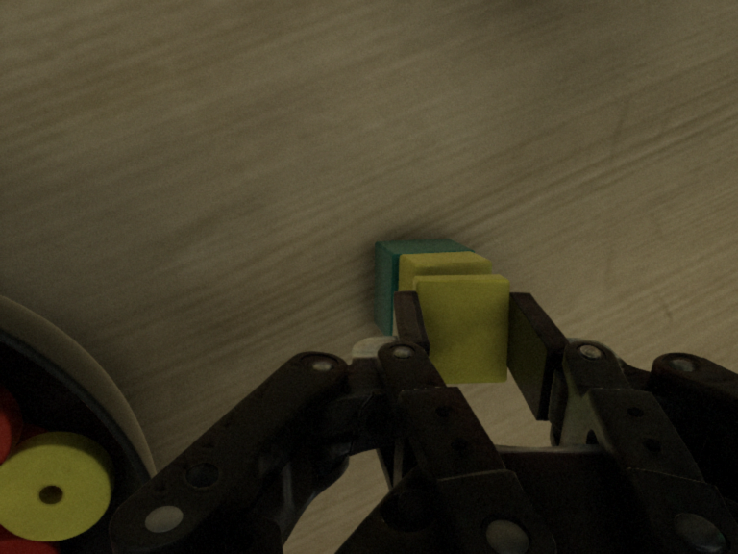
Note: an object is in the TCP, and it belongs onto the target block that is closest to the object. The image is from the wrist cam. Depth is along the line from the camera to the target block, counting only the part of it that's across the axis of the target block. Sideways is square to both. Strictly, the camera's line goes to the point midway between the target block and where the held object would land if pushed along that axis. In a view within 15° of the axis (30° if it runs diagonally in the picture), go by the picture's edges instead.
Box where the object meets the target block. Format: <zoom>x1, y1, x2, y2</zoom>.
<zoom>350, 240, 530, 420</zoom>
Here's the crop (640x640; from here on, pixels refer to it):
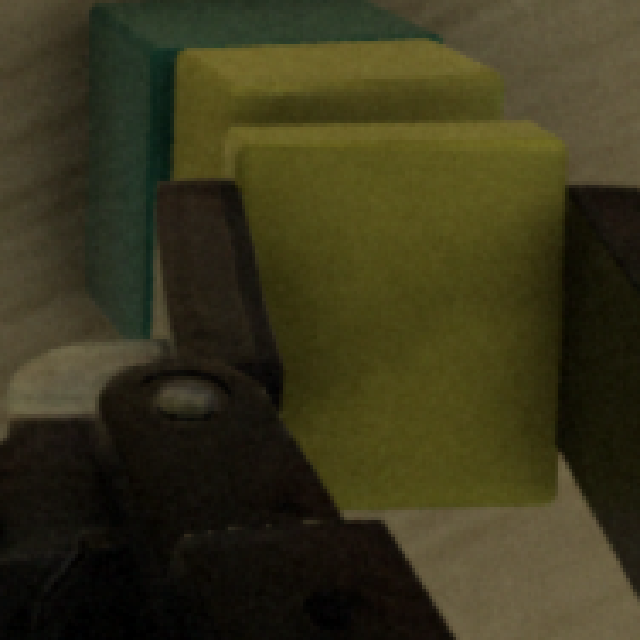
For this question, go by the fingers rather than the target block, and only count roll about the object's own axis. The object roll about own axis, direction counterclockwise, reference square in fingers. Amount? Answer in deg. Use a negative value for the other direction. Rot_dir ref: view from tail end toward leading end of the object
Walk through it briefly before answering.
Across its leading end, its midline runs from (222, 301) to (531, 295)
Square in the fingers, that would run from (222, 298) to (530, 298)
So it's rolled about 1° counterclockwise
So: 1
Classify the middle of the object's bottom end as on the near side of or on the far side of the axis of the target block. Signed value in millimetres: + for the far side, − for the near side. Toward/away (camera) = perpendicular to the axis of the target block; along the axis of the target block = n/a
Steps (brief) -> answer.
Leading end at (377, 298), target block at (363, 247)
Gap along the axis ≈ 9.0 mm
Pushed straight on, it lands at (338, 266)
Its miss has a component of 7.6 px to the near side
Scale that way ≈ 9.26 px/mm
Offset = 7.6 / 9.26 = 0.8 mm
So: -0.8
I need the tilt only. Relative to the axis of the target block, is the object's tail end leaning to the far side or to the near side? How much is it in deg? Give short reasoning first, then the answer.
Leading end at (377, 298)
10 mm back along its center line: (399, 327)
If it were straight, that would be at (424, 338)
The difference has a component of 24.3 px to the near side
At about 10.06 px/mm, that's 24.3 / 10.06 = 2.4 mm
Its tail end leans asin(2.4 / 10) = 14° that way, so its leading end points to the far side
So: Near side, 14°
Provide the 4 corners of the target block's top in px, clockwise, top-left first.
(229, 87), (511, 72), (486, 394), (216, 420)
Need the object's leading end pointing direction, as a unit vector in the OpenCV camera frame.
[-0.03, -0.16, 0.99]
